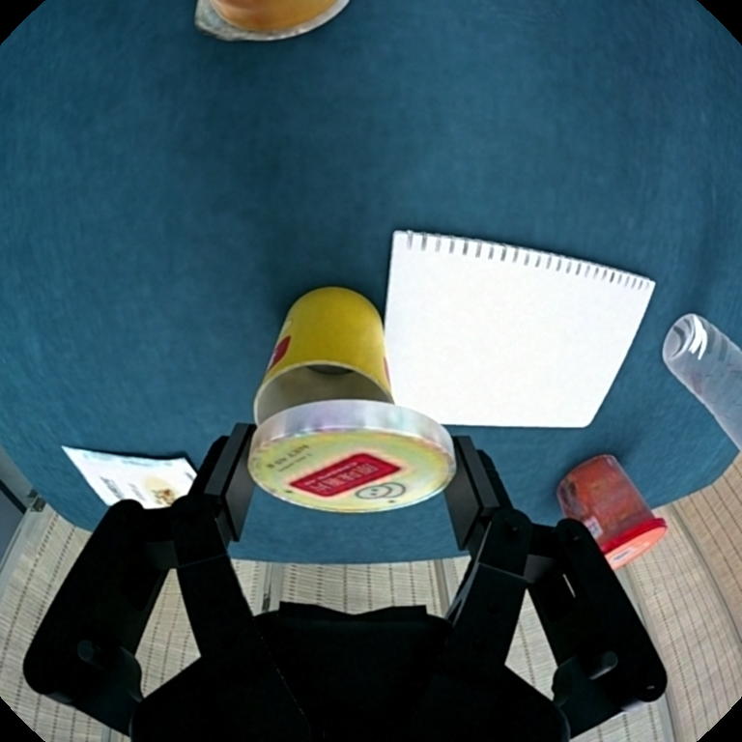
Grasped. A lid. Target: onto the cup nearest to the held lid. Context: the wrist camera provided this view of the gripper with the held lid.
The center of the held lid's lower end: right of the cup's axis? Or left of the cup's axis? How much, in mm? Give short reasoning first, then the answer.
Leading end at [352, 458], cup at [324, 421]
Gap along the axis ≈ 35.8 mm
Pushed straight on, it lands at [352, 394]
Its miss has a component of 26.1 px right
Scale that way ≈ 2.24 px/mm
Offset = 26.1 / 2.24 = 11.7 mm
=> 11.7 mm right

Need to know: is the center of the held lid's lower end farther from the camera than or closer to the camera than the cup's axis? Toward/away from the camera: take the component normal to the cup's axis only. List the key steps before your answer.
Leading end at [352, 458], cup at [324, 421]
Gap along the axis ≈ 35.8 mm
Pushed straight on, it lands at [352, 394]
Its miss has a component of 28.4 px closer to the camera
Scale that way ≈ 1.67 px/mm
Offset = 28.4 / 1.67 = 17.0 mm
=> closer

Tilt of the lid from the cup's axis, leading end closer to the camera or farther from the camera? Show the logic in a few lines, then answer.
Leading end at [352, 458]
10 mm back along its center line: [351, 484]
If it were straight, that would be at [352, 481]
The difference has a component of 4.1 px farther from the camera
At about 1.73 px/mm, that's 4.1 / 1.73 = 2.4 mm
Its rear end leans asin(2.4 / 10) = 14° that way, so its leading end points closer to the camera
=> closer
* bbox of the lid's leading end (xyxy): [251, 399, 452, 493]
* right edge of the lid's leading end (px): [448, 460]
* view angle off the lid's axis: 63 deg
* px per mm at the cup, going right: 2.2
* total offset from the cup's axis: 20.6 mm
